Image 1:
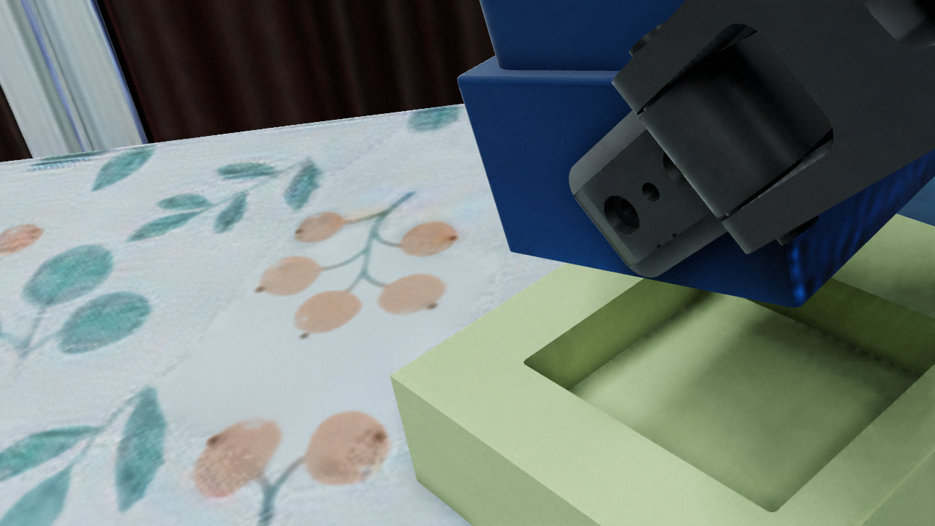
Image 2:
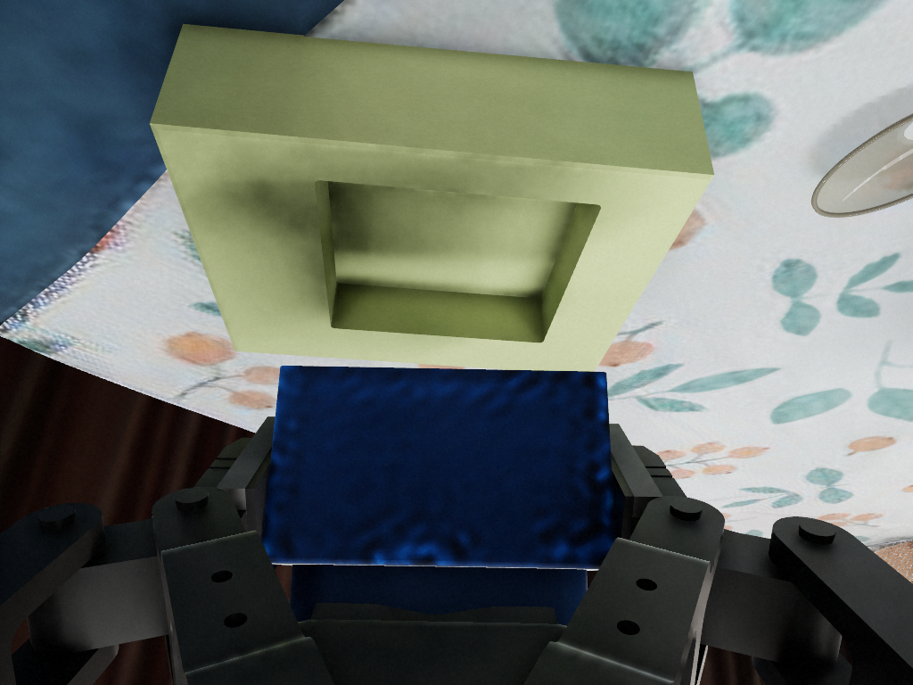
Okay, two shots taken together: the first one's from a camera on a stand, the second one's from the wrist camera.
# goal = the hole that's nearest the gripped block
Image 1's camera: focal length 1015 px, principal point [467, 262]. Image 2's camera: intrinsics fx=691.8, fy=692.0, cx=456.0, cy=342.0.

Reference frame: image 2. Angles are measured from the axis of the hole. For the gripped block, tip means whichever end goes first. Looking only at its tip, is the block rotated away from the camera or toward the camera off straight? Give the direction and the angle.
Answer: Toward the camera, 10°

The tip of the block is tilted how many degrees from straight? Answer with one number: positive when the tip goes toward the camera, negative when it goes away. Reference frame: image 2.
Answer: +10°

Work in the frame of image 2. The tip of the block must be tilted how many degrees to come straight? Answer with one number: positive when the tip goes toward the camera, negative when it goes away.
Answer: -10°
